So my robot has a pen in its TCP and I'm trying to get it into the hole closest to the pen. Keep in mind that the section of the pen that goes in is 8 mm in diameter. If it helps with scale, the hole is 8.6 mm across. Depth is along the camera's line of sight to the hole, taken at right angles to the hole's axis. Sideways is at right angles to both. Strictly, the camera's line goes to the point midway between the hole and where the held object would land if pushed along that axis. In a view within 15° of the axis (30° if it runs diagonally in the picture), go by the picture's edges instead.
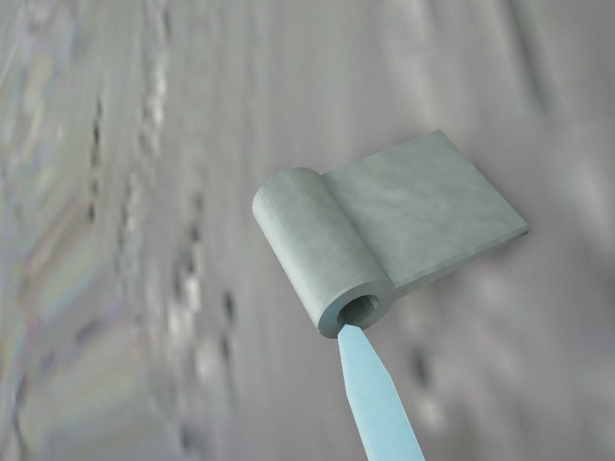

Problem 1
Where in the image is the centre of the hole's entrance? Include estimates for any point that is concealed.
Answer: [357, 310]
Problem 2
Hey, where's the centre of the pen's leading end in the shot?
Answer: [345, 324]
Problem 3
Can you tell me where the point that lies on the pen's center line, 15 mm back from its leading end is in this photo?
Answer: [372, 396]
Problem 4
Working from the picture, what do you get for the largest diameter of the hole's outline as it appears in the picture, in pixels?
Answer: 47 px
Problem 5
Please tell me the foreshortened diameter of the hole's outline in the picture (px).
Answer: 23 px
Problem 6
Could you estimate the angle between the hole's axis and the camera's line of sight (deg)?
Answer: 61.4 degrees
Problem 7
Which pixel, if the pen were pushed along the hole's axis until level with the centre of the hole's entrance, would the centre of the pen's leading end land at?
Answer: [342, 319]
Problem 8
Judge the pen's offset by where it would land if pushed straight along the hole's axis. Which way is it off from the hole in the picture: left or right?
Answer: Left
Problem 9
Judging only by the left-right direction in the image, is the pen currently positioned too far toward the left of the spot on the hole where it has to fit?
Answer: Yes
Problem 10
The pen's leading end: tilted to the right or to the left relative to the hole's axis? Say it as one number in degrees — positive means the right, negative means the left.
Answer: 8.7
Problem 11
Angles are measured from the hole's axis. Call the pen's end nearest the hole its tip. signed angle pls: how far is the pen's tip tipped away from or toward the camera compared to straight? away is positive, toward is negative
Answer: +3.5°
